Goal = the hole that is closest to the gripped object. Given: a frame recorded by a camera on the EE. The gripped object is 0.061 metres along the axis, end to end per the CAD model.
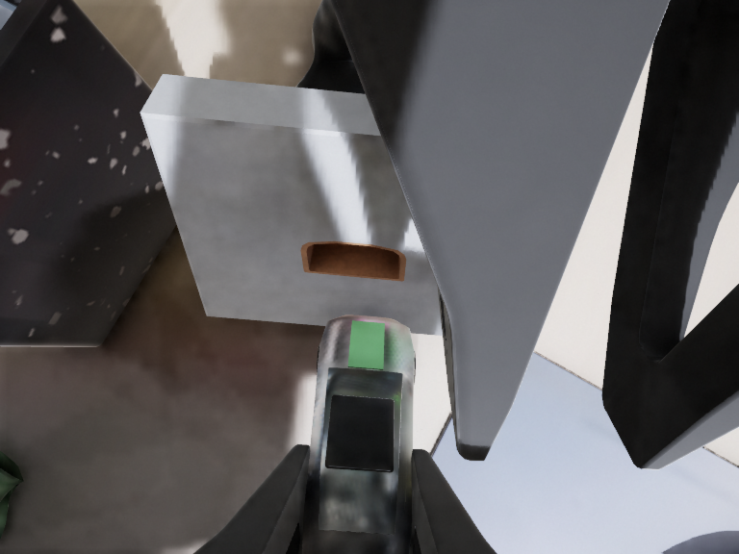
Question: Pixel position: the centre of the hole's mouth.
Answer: [354, 260]

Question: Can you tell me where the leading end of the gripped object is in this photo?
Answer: [369, 319]

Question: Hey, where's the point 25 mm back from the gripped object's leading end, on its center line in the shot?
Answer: [364, 408]

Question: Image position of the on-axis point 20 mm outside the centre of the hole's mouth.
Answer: [348, 323]

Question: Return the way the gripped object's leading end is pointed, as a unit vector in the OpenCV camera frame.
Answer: [0.05, -0.77, 0.64]

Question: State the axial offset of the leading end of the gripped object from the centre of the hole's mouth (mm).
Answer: 13

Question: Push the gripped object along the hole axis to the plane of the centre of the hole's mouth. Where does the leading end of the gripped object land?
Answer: [371, 280]

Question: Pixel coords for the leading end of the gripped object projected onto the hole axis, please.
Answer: [350, 301]

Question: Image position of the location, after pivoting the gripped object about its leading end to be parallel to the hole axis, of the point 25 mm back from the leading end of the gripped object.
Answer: [363, 409]

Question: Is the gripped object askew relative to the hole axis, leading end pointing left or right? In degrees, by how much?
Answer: 0°

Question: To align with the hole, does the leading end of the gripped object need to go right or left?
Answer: Left

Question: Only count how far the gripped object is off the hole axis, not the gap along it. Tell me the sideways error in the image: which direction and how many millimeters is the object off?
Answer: Right, 5 mm

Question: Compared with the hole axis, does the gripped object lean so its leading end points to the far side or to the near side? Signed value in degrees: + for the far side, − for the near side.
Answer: 1

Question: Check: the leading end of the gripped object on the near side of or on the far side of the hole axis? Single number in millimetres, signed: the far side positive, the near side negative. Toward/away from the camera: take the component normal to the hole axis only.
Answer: 8

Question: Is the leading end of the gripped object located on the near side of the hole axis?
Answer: No
